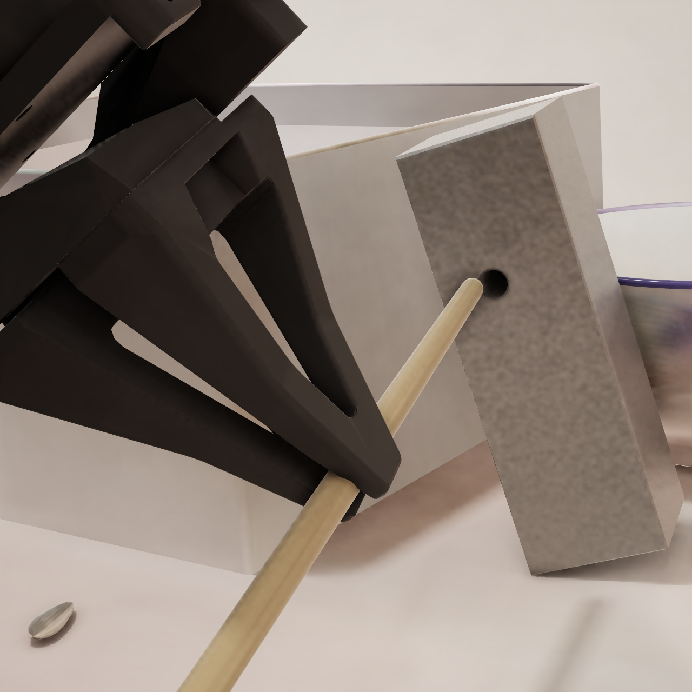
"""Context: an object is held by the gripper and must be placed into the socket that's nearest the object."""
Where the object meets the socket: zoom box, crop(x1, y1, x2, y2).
crop(430, 220, 530, 320)
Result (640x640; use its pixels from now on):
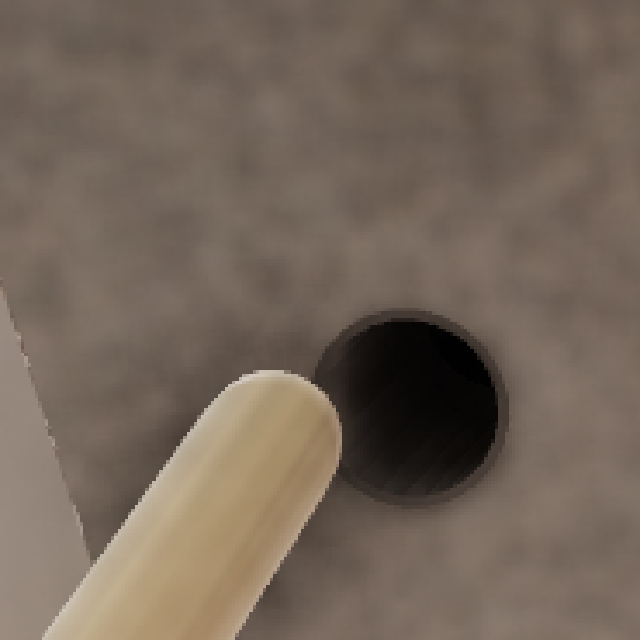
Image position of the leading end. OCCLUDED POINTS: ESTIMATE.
(281, 425)
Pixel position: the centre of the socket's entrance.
(409, 408)
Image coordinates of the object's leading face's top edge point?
(281, 360)
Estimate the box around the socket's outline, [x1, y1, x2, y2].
[320, 319, 498, 496]
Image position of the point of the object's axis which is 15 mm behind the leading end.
(193, 559)
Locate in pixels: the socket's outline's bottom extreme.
(406, 496)
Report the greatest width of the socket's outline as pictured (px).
183 px
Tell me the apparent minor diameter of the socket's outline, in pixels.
173 px
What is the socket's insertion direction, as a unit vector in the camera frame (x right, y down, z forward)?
[0.31, -0.27, 0.91]
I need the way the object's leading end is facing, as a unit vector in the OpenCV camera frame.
[0.30, -0.38, 0.88]
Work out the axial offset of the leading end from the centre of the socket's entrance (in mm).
12 mm
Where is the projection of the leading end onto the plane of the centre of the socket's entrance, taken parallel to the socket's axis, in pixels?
(351, 357)
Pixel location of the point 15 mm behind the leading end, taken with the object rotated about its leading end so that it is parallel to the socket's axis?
(190, 516)
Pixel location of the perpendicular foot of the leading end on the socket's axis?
(341, 478)
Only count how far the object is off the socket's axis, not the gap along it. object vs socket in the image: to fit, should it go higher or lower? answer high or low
low
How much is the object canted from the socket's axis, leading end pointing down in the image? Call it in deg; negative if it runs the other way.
-7
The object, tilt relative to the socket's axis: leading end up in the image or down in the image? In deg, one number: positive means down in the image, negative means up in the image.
-7
